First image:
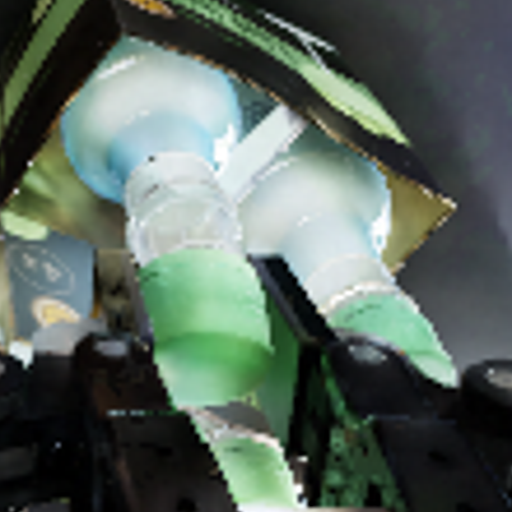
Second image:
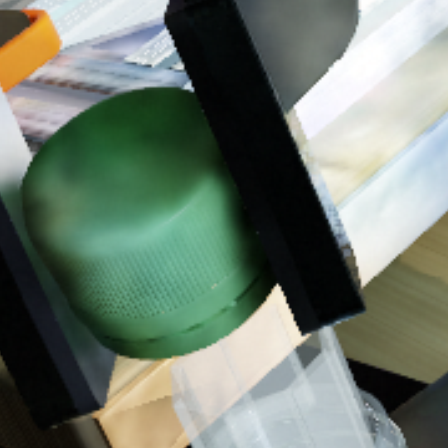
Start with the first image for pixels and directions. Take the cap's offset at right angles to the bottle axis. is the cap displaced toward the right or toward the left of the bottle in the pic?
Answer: toward the left
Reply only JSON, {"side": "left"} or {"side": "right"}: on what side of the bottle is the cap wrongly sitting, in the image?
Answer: {"side": "left"}
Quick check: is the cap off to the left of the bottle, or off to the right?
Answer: It's off to the left.
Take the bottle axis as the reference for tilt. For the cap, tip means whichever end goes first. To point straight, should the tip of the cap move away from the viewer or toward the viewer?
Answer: away
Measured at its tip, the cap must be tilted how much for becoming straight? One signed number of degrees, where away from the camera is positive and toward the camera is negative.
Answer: +12°
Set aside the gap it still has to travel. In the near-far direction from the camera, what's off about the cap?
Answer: It's too near the camera.
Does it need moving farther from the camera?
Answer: Yes.
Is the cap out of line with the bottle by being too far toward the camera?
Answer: Yes
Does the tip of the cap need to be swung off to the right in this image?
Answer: No.
